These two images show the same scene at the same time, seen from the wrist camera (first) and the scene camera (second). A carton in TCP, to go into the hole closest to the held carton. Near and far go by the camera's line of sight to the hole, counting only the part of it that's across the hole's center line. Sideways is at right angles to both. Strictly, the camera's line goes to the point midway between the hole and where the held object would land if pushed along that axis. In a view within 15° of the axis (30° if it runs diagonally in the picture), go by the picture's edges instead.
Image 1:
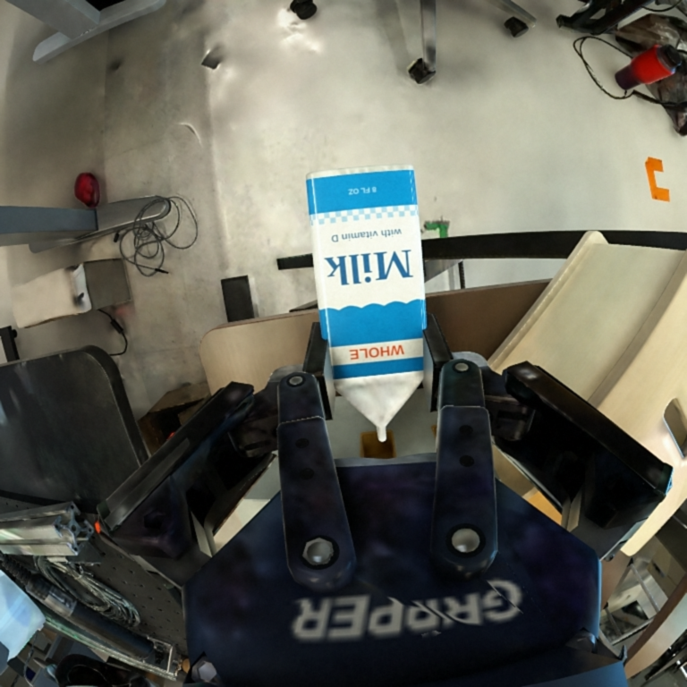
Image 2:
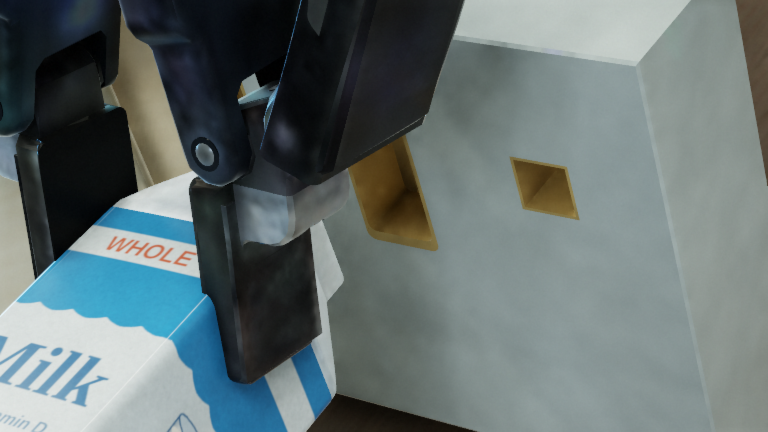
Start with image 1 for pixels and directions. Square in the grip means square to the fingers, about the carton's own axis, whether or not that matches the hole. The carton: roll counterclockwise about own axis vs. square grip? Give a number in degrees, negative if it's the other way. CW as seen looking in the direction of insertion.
2

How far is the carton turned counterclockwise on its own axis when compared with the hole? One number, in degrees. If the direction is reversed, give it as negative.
2

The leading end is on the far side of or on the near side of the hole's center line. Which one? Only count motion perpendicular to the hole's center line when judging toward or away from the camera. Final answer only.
near side

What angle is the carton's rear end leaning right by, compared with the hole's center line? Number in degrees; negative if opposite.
1

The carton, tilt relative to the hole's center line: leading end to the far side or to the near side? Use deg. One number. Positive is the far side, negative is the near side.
-1

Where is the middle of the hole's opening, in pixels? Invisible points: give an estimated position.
(377, 453)

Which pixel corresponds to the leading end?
(379, 421)

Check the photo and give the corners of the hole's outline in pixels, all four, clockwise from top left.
(361, 434), (391, 431), (397, 477), (361, 480)

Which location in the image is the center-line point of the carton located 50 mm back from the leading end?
(370, 313)

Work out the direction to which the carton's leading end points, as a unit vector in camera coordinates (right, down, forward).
[0.10, 0.96, 0.26]

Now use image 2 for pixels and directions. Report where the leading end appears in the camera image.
(313, 204)

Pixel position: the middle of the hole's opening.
(377, 156)

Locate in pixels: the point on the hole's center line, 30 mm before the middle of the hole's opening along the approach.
(290, 251)

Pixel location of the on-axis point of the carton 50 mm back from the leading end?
(152, 378)

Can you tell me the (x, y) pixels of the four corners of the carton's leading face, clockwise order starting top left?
(276, 124), (290, 127), (348, 280), (334, 277)

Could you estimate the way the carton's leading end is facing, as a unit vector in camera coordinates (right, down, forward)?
[0.54, -0.61, 0.57]

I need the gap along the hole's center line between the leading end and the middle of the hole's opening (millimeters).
18.8 mm

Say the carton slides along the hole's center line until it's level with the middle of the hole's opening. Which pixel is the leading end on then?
(367, 146)

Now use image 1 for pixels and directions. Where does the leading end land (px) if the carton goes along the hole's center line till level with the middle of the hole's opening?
(381, 455)
